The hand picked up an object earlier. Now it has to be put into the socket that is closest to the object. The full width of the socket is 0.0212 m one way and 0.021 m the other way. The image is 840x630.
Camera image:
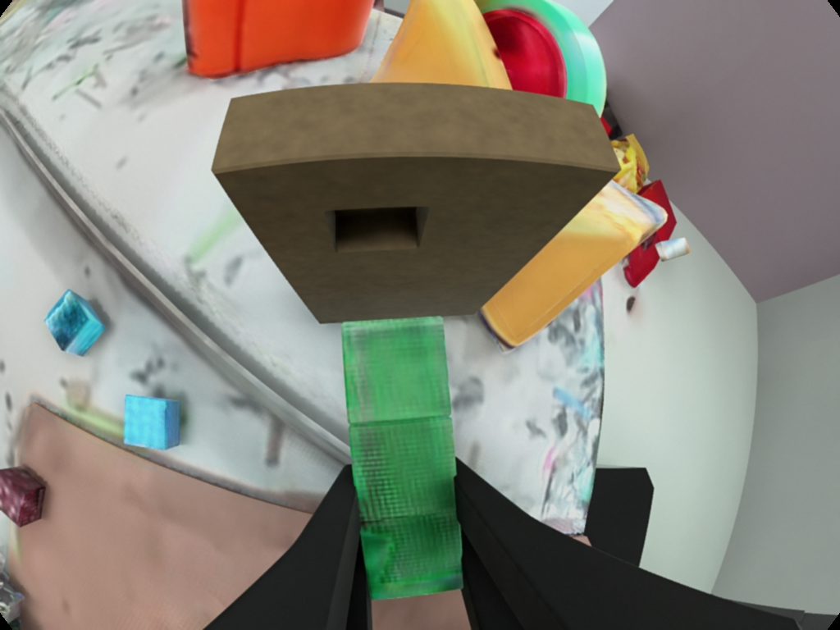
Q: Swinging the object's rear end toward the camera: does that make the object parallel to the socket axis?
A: yes

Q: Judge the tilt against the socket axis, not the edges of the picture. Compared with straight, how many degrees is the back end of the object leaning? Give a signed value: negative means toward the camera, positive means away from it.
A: +3°

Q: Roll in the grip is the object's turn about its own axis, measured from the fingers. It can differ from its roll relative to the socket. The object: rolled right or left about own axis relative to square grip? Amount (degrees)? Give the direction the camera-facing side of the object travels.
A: 1 degree right

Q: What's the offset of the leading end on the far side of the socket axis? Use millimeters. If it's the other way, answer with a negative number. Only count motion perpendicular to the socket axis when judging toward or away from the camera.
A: +5.4

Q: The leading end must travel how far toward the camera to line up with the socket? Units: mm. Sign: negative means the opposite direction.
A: +5.4

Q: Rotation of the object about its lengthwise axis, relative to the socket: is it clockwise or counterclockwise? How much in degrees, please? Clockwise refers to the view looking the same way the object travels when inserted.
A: 1 degree clockwise

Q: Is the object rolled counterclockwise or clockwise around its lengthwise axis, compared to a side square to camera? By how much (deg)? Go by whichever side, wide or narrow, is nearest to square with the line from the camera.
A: 3 degrees clockwise
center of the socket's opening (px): (377, 231)
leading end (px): (390, 326)
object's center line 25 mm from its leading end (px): (399, 438)
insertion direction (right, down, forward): [-0.09, -0.97, 0.23]
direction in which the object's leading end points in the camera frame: [-0.08, -0.98, 0.18]
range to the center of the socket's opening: 8.1 cm

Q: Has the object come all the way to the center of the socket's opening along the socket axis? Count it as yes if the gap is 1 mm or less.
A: no
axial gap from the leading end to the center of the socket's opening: 20.8 mm
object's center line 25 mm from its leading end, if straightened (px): (399, 439)
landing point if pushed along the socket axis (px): (384, 241)
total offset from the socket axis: 5.7 mm
